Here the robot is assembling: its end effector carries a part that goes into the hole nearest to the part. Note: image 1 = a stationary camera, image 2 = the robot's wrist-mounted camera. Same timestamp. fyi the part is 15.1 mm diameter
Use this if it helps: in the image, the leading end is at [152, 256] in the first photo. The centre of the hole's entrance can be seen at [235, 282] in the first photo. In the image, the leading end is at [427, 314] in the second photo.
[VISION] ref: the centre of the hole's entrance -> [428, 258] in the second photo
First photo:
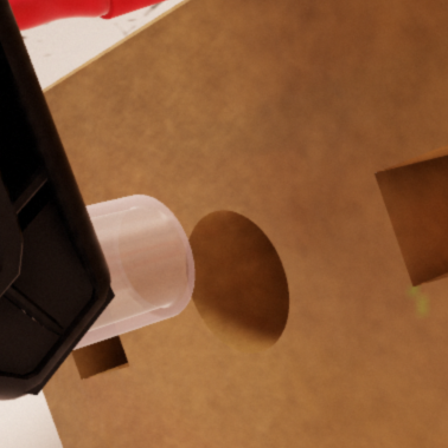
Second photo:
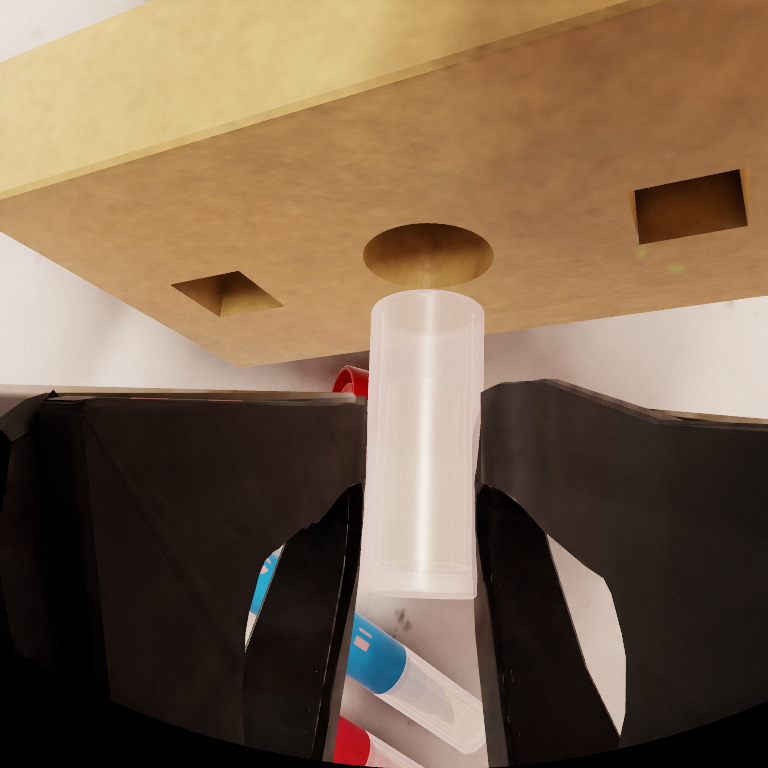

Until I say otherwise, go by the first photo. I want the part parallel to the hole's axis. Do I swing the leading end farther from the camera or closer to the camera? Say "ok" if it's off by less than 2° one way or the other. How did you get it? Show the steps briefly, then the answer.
If it were straight, the part would be seen about 55° from end-on
It's seen about 56° from end-on
Its rear end leans 56 - 55 = 1° farther from the camera, so its leading end points closer to the camera
Answer: ok

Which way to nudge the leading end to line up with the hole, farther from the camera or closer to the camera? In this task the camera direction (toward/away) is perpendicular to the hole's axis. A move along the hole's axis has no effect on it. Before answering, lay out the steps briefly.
The first photo: leading end at [152, 256], hole at [235, 282]
The second photo: leading end at [427, 314], hole at [428, 258]
Let g be the gap along the axis, d the offset away from the first photo's camera, and s the offset downward in the first photo
s ≈ -6.1 mm
In the first photo it looks 7.9 mm out along the axis: 0.78 g + 0.62 d + 0.02 s = 7.9
In the second photo it looks 0.1 mm across the axis (right is positive): -0.94 d + 0.34 s = 0.1
Solving: g = 12.1 mm, d = -2.3 mm
Answer: farther

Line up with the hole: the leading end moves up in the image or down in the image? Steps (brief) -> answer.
Leading end at [152, 256], hole at [235, 282]
Gap along the axis ≈ 12.1 mm
Pushed straight in, it lands at [232, 234]
Its miss has a component of 47.0 px up in the image
Scale that way ≈ 7.69 px/mm
Offset = 47.0 / 7.69 = 6.1 mm
Answer: down

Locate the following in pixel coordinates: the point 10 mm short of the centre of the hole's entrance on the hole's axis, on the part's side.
[172, 303]

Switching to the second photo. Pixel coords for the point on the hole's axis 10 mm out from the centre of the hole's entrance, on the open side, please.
[426, 319]

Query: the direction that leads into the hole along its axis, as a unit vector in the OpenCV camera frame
[0.04, -0.94, 0.33]

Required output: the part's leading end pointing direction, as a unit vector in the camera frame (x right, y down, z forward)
[0.04, -0.94, 0.32]

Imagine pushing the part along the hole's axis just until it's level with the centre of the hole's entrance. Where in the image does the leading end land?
[429, 235]
